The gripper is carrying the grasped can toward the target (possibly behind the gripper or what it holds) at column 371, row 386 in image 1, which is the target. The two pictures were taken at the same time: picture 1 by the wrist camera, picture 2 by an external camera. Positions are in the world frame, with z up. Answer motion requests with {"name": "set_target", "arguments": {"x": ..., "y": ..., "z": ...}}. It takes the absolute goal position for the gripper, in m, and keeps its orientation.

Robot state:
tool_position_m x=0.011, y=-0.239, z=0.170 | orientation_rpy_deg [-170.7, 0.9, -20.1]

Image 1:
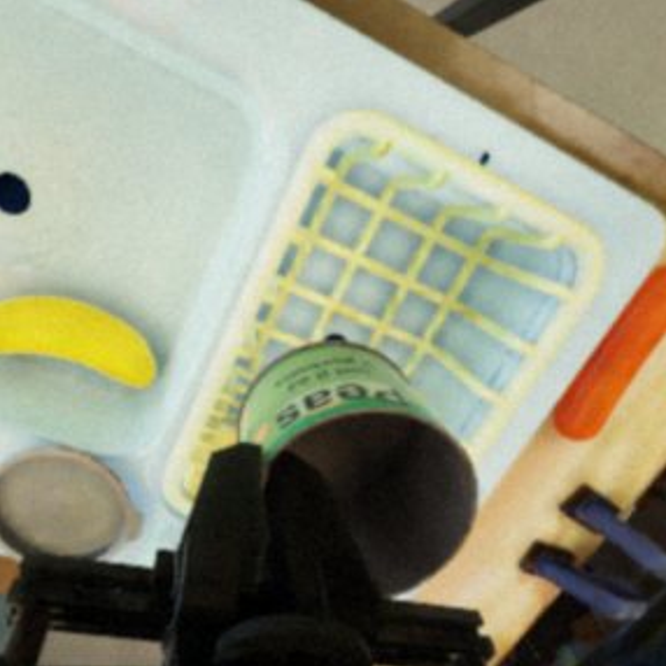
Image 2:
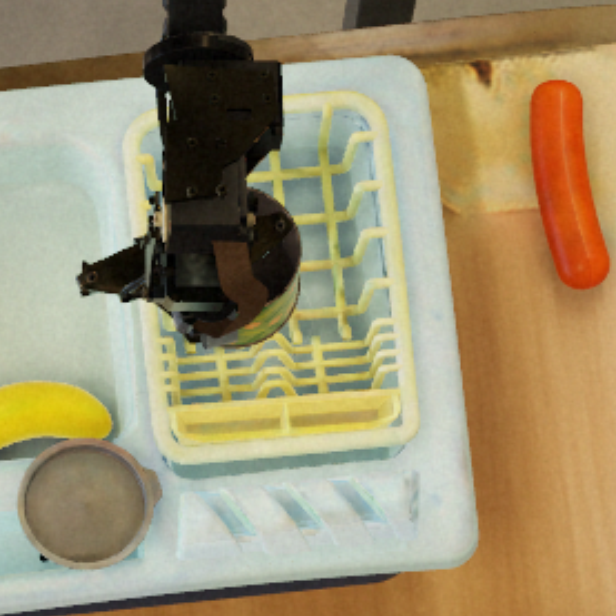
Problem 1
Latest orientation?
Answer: [-170.7, 0.9, -20.1]
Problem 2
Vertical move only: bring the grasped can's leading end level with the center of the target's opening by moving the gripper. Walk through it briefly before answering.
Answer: Now at x=0.011, y=-0.239, z=0.170
Move by x=0.000, y=0.000, z=-0.033
x: 0.011 + 0.000 = 0.011
y: -0.239 + 0.000 = -0.239
z: 0.170 - 0.033 = 0.137
So: {"name": "set_target", "arguments": {"x": 0.011, "y": -0.239, "z": 0.137}}
